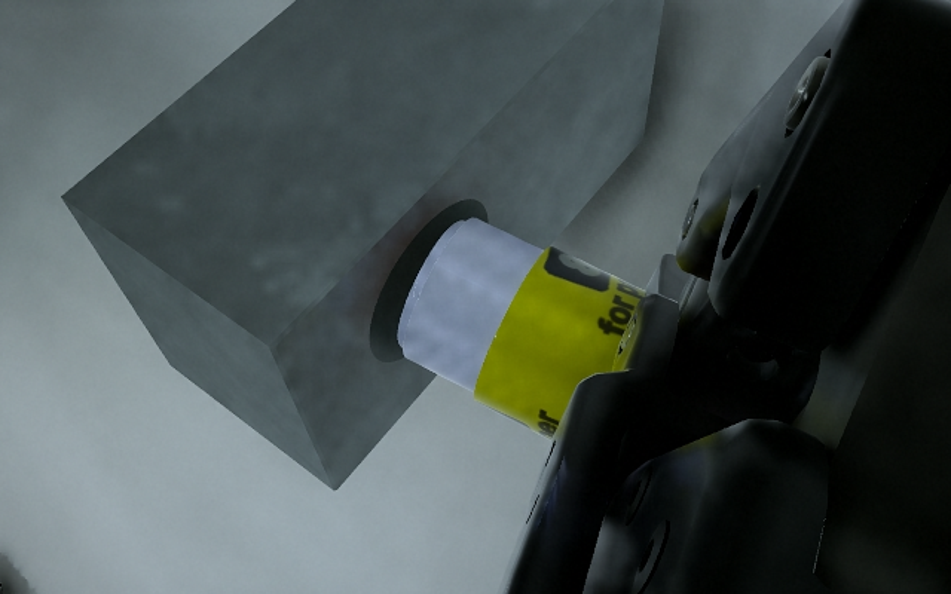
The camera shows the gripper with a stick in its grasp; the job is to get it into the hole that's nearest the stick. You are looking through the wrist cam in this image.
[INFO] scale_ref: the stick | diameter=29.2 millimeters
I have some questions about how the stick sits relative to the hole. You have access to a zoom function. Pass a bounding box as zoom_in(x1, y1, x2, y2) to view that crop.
zoom_in(190, 80, 650, 540)
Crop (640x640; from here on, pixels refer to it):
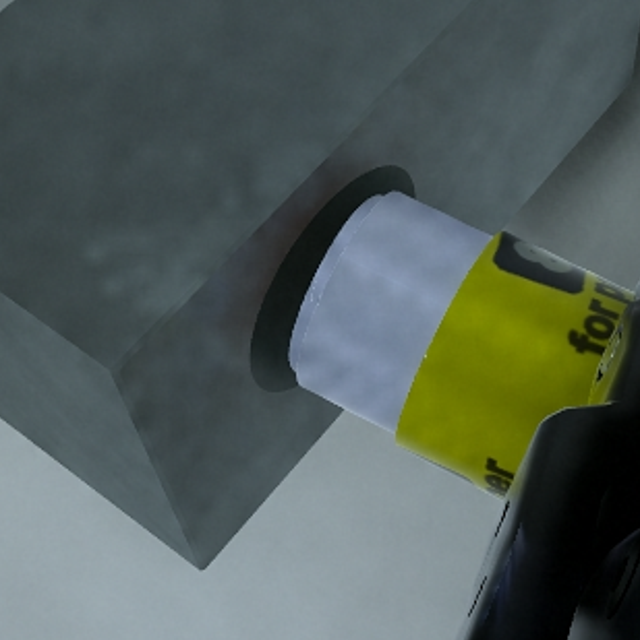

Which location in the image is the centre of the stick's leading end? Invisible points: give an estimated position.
(335, 281)

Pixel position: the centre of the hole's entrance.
(336, 281)

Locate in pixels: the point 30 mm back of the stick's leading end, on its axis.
(555, 390)

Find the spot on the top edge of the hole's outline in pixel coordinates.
(406, 171)

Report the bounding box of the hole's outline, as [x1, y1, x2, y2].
[250, 165, 415, 391]

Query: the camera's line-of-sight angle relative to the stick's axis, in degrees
77°

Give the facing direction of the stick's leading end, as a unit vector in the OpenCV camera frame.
[-0.88, -0.44, 0.17]

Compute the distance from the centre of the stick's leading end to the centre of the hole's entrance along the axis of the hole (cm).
0.41 cm

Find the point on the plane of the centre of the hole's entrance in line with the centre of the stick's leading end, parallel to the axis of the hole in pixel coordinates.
(309, 265)

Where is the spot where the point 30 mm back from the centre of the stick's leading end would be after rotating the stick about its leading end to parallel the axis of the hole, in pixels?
(536, 409)

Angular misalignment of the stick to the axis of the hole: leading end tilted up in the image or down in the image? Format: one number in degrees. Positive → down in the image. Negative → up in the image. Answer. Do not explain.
6

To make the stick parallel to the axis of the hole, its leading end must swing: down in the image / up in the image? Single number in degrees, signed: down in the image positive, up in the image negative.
-6

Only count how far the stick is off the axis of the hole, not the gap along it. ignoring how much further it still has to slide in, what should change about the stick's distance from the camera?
make it farther

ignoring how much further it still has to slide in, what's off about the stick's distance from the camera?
it's too close

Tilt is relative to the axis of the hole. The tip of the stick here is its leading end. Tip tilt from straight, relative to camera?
10° toward the camera.
